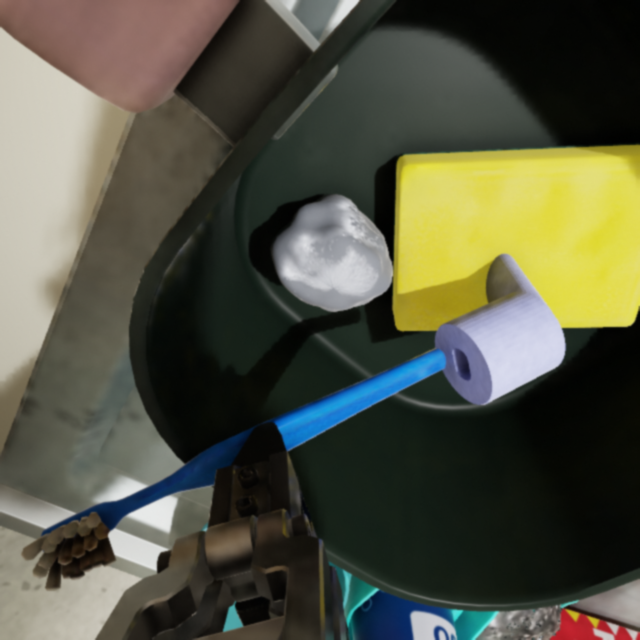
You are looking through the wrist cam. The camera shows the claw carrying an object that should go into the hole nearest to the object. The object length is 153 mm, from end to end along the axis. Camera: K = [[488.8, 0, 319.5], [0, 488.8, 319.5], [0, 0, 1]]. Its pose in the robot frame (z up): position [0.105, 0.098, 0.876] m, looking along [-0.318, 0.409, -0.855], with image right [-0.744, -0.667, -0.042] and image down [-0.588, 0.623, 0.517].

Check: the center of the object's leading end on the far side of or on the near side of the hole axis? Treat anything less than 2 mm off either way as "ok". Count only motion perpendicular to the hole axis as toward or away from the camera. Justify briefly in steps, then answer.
Leading end at x=443, y=356, hole at x=461, y=364
Gap along the axis ≈ 2.7 mm
Pushed straight in, it lands at x=448, y=354
Its miss has a component of 6.6 px to the far side
Scale that way ≈ 1.25 px/mm
Offset = 6.6 / 1.25 = 5.3 mm
Answer: far side
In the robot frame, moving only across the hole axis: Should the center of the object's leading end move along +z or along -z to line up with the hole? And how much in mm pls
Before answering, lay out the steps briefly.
Move toward the bottom of the picture ≈ 5.7 mm, along [-0.78, 0.19, 0.60]
Move to the far side ≈ -5.3 mm, along [-0.33, 0.68, -0.65]
z: 5.7 × 0.6 + -5.3 × -0.65 = 6.9 mm
Answer: +z, 6.9 mm
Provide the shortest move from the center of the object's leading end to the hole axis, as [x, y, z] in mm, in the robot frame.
[-2.7, -2.5, 6.9]
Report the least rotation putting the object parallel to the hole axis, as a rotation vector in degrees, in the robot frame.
[-1, 1, 0]
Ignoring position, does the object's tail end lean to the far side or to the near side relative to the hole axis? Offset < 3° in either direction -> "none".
none
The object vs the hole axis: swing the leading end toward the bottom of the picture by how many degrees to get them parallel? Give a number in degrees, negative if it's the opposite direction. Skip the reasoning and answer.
1
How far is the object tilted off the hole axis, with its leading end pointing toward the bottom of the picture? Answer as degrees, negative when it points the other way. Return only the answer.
-1
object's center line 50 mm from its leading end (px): x=332, y=410
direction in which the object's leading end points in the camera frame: [0.88, -0.37, 0.29]
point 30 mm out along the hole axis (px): x=395, y=396
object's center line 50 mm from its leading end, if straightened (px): x=331, y=409
